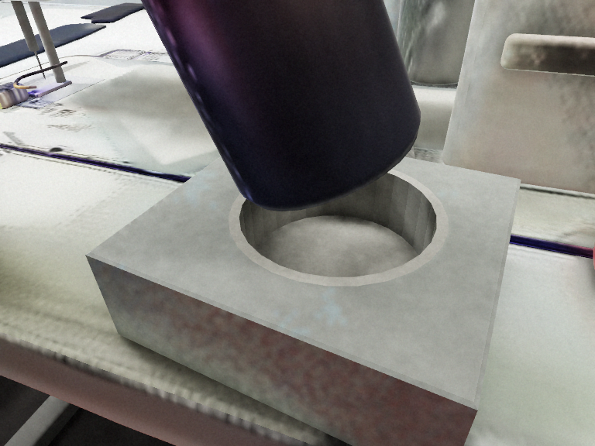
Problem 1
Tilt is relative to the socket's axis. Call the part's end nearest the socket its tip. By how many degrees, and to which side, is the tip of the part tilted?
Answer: 22.3° to the right
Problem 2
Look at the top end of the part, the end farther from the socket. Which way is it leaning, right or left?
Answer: Left
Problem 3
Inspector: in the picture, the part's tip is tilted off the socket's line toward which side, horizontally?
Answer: Right
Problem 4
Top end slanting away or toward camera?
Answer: away
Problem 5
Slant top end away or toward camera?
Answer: toward
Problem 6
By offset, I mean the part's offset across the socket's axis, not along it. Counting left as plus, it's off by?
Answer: 2.5 mm
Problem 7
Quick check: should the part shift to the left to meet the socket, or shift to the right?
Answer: It should shift to the right.
